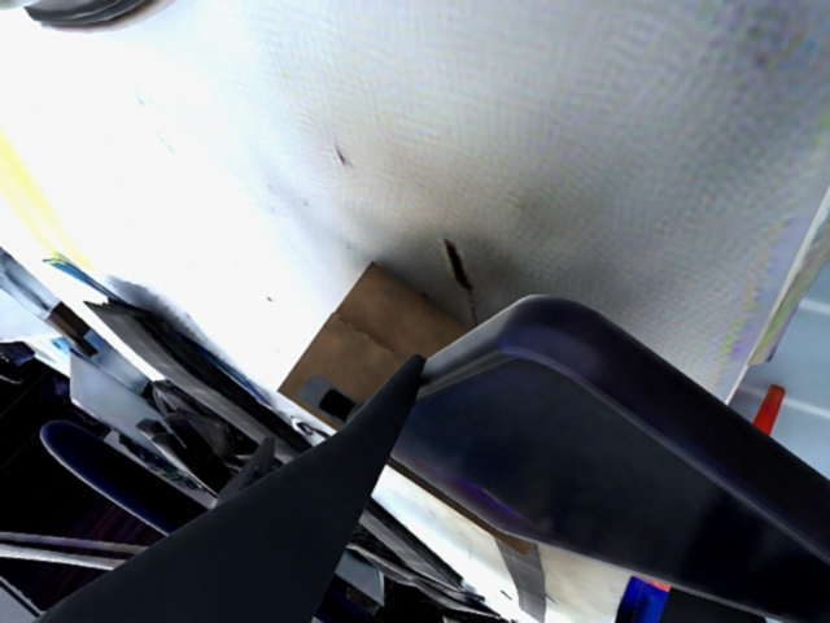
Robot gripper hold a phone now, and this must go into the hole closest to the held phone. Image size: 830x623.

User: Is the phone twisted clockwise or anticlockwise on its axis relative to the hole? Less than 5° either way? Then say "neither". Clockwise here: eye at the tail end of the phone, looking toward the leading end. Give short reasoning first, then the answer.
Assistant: Across its leading end, its midline runs from [422, 478] to [434, 460]
Matched to the hole, that would run from [423, 478] to [433, 459]
So it's rolled about 1° clockwise
Final answer: neither
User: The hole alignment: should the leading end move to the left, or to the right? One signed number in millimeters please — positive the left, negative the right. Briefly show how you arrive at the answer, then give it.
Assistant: Leading end at [428, 469], hole at [405, 451]
Gap along the axis ≈ 2.9 mm
Pushed straight in, it lands at [427, 467]
Its miss has a component of 22.1 px to the right
Scale that way ≈ 2.47 px/mm
Offset = 22.1 / 2.47 = 8.9 mm
Final answer: 8.9
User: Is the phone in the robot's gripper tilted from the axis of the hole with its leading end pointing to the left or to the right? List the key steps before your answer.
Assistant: Leading end at [428, 469]
50 mm back along its center line: [472, 472]
If it were straight, that would be at [458, 506]
The difference has a component of 15.5 px to the right
At about 3.18 px/mm, that's 15.5 / 3.18 = 4.9 mm
Its tail end leans asin(4.9 / 50) = 6° that way, so its leading end points to the left
Final answer: left
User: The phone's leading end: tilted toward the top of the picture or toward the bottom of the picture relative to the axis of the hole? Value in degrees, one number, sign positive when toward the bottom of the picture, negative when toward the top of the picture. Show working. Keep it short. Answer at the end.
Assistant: Leading end at [428, 469]
50 mm back along its center line: [472, 472]
If it were straight, that would be at [458, 506]
The difference has a component of 32.7 px toward the top of the picture
At about 3.33 px/mm, that's 32.7 / 3.33 = 9.8 mm
Its tail end leans asin(9.8 / 50) = 11° that way, so its leading end points toward the bottom of the picture
Final answer: 11
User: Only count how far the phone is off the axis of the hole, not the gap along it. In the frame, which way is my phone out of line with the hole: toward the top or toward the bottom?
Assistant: bottom
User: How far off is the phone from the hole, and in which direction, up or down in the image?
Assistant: 6.7 mm down
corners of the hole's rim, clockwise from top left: [330, 386], [489, 494], [477, 514], [316, 406]
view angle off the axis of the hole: 14°
